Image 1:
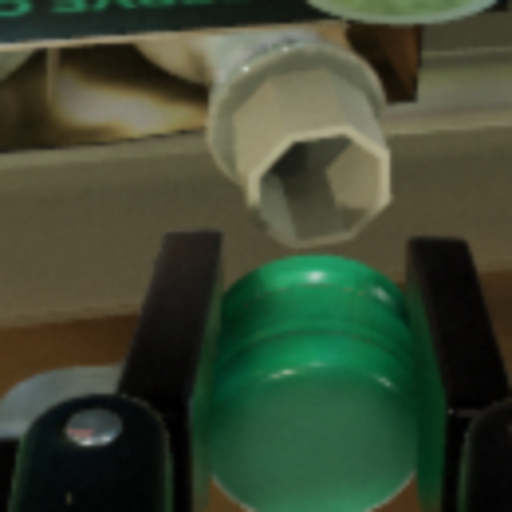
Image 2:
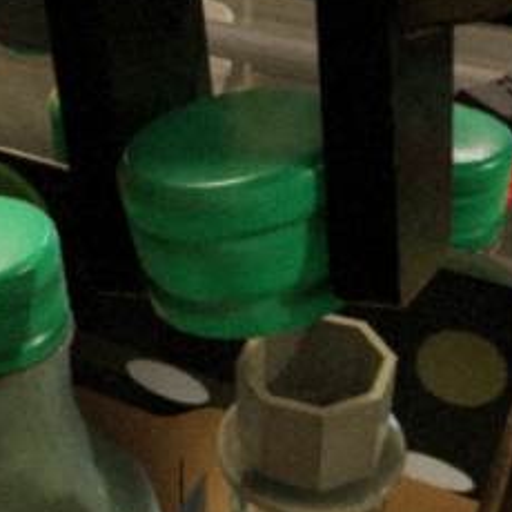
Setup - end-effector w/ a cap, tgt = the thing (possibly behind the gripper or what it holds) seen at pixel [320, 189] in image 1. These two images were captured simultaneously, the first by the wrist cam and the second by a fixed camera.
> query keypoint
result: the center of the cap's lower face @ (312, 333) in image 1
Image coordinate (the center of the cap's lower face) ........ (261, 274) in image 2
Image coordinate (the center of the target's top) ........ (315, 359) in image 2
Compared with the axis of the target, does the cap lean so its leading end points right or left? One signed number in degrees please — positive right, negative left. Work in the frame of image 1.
+12
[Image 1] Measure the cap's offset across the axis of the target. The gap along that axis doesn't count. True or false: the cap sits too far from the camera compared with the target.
True
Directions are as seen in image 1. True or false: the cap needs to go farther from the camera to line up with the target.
False
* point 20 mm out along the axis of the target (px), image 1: (356, 295)
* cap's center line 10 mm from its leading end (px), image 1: (312, 399)
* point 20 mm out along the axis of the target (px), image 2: (324, 227)
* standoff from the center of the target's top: 17.2 mm
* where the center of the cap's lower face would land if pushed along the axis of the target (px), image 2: (260, 386)
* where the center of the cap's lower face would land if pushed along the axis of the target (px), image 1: (285, 239)
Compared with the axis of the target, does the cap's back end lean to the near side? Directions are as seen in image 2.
no
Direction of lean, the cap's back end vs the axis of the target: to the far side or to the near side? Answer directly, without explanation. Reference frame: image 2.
far side
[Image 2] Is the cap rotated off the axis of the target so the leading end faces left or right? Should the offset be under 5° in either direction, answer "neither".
right
